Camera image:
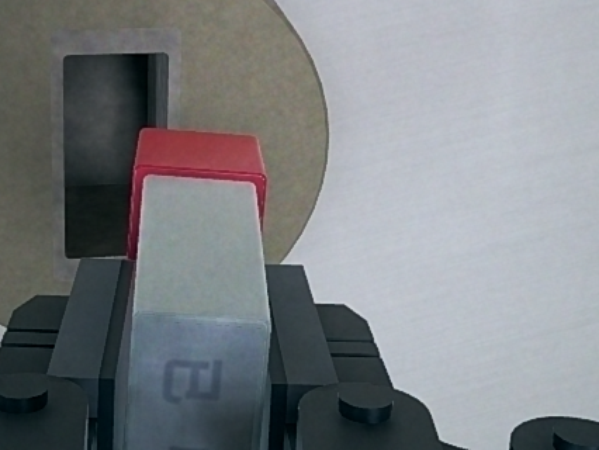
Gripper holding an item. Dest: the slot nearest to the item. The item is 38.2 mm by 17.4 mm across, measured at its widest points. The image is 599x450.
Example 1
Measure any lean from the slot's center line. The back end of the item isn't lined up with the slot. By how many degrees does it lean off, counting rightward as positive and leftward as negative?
-6°
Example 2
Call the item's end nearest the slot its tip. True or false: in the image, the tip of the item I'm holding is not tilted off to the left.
True
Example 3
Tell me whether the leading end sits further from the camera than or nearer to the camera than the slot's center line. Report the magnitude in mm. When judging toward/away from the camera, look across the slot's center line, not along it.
1.9 mm further
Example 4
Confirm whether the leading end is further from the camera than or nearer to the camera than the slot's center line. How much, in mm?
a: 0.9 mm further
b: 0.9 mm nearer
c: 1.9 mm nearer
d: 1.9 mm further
d
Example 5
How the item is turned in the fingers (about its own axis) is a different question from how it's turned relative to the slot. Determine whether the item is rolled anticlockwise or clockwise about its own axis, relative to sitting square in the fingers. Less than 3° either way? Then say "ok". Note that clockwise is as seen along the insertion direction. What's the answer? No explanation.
ok
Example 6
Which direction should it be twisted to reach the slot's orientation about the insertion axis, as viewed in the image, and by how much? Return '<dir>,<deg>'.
counterclockwise,4
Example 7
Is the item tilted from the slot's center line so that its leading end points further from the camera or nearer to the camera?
further
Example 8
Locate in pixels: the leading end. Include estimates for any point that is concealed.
[189, 255]
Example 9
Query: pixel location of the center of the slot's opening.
[115, 158]
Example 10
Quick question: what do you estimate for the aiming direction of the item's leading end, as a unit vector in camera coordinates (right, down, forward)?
[-0.03, -0.16, 0.99]
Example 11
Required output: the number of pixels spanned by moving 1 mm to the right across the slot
5.8
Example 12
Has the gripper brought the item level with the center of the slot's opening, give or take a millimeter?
no
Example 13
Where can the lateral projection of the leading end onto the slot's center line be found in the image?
[137, 258]
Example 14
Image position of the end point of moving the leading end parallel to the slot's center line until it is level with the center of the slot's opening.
[160, 156]
